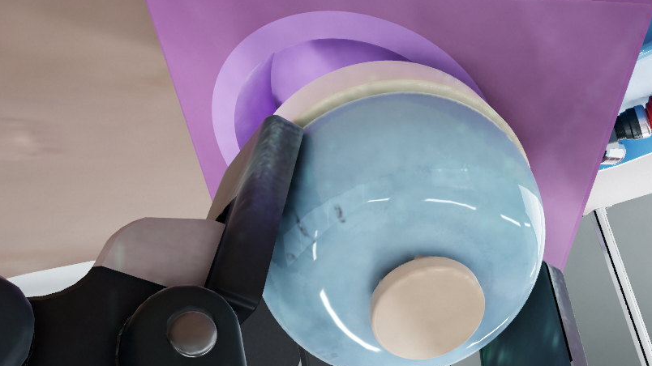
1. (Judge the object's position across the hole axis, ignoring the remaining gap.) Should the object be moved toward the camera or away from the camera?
away from the camera
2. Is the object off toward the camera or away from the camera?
toward the camera
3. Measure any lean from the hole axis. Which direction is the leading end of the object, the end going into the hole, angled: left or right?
left
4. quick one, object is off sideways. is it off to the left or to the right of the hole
to the right
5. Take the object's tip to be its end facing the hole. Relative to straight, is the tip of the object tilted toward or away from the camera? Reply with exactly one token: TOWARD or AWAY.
AWAY
